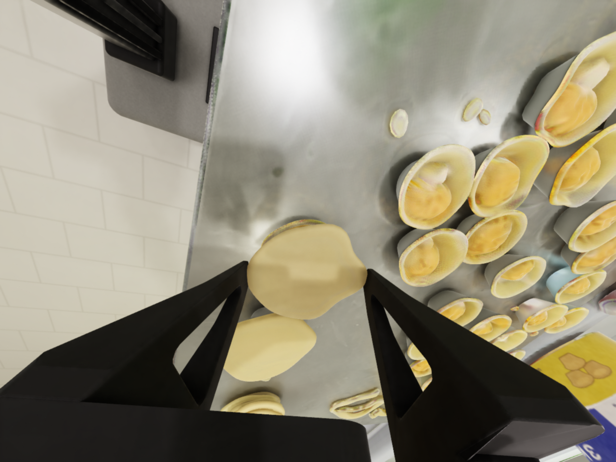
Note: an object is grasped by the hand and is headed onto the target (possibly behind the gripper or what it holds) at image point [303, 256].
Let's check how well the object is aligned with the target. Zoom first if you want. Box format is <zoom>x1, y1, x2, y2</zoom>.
<zoom>250, 200, 410, 360</zoom>
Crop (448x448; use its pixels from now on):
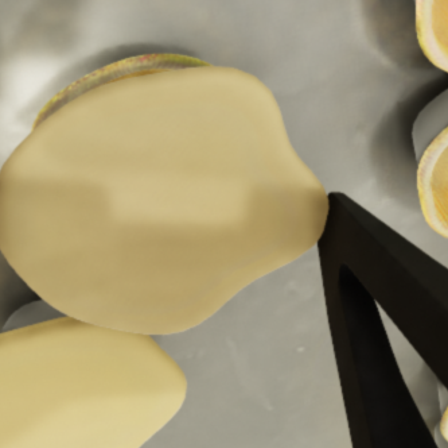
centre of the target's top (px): (149, 159)
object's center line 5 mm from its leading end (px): (167, 207)
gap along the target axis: 9.4 mm
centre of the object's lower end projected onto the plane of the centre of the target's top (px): (161, 165)
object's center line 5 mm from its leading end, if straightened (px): (172, 207)
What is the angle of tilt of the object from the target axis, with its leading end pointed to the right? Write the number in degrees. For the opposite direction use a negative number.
11.2
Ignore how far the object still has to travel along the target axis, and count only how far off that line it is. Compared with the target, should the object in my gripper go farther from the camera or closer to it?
It should go closer to the camera.
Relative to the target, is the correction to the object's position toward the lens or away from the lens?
Toward the lens
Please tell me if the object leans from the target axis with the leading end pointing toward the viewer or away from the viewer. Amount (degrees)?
2.7° away
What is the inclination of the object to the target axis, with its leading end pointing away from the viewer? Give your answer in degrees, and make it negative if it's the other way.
2.7
